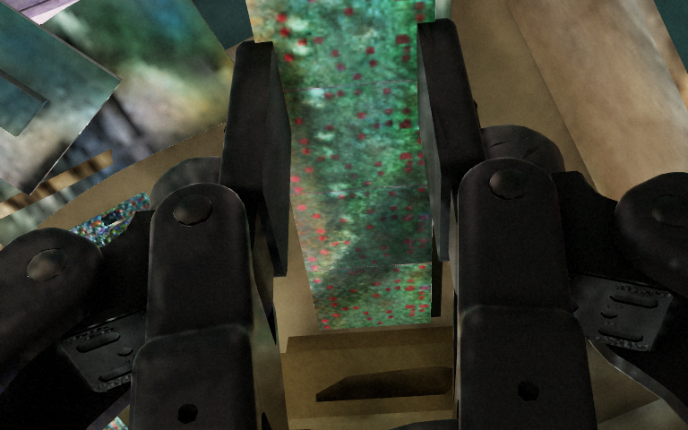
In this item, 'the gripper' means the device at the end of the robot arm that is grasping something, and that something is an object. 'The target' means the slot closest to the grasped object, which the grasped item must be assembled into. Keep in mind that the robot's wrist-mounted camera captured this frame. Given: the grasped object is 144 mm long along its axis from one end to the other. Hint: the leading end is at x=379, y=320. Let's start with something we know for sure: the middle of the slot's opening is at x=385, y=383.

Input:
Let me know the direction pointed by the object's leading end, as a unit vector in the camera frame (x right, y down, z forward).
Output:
[0.09, 0.64, 0.76]
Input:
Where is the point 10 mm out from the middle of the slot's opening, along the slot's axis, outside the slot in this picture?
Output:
x=384, y=367
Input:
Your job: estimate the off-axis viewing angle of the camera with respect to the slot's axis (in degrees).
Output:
23°
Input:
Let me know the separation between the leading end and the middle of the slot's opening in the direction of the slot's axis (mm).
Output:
3.1 mm
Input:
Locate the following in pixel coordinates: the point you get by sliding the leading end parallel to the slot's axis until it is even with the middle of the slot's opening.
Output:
x=380, y=325
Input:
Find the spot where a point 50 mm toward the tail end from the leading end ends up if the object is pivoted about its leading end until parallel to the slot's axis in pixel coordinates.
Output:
x=371, y=212
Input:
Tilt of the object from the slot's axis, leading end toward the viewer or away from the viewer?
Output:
toward
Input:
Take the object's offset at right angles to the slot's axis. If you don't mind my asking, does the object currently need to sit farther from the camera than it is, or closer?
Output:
closer
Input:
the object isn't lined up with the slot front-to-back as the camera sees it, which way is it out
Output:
back, away from the camera
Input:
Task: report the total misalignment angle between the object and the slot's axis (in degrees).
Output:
3°
